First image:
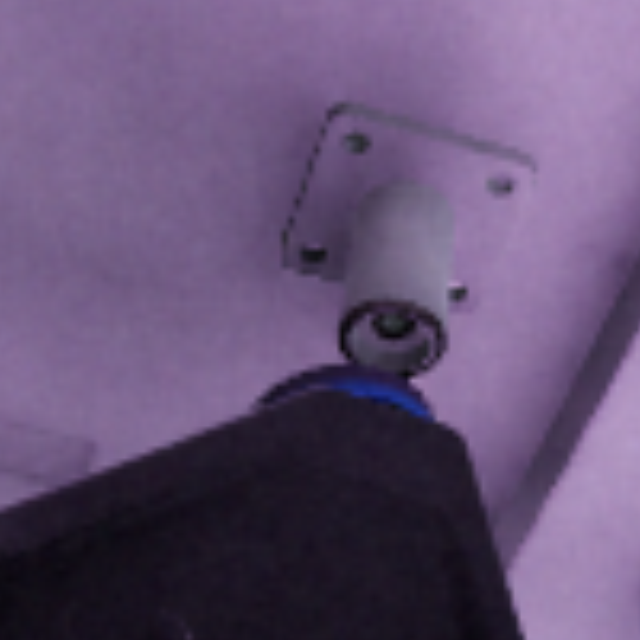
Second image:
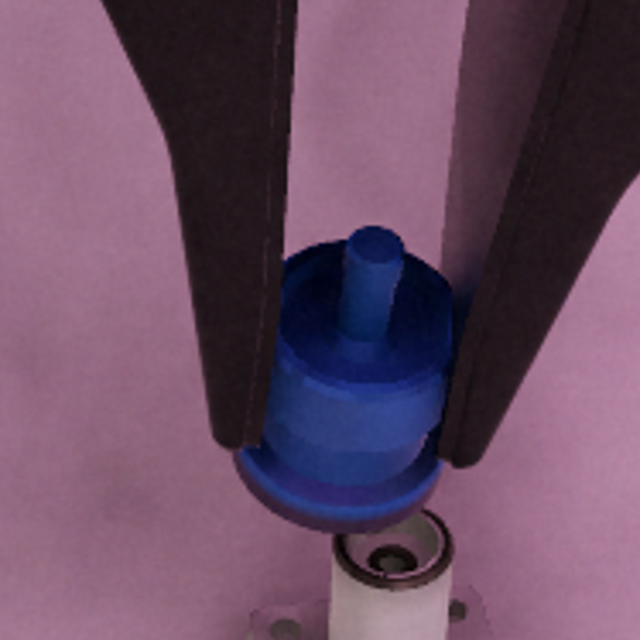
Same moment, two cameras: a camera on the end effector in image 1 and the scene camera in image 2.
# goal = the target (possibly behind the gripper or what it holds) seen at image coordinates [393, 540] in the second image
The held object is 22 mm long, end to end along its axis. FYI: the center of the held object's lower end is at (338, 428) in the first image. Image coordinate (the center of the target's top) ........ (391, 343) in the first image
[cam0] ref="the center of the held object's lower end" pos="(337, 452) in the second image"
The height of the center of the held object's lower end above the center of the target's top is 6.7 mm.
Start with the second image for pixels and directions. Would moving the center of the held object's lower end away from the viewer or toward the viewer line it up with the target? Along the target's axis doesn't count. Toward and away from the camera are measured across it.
Toward
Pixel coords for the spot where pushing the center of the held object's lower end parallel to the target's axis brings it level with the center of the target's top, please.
(334, 520)
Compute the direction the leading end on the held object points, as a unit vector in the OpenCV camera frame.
[-0.21, 0.56, 0.80]
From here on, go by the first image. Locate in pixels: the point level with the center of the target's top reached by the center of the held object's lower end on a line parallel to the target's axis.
(346, 367)
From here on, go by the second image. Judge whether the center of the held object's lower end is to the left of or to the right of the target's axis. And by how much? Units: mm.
Left, 4.2 mm
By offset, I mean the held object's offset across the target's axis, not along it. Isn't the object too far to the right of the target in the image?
No
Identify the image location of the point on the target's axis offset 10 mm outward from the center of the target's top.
(400, 437)
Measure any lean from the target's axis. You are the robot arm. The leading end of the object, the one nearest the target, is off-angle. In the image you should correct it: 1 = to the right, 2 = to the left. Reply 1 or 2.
1
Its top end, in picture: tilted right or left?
right
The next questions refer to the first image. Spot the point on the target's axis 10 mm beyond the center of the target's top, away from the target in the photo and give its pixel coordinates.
(381, 436)
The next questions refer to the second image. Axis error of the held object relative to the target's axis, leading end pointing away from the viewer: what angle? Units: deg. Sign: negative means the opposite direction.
9
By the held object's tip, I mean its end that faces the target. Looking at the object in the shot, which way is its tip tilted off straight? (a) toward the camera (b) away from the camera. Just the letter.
b
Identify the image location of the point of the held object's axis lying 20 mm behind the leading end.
(372, 266)
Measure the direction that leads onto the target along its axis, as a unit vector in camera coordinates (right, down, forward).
[-0.12, 0.68, 0.72]
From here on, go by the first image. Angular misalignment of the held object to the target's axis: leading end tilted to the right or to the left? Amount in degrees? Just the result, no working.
Left, 10 deg
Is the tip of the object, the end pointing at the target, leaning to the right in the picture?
No
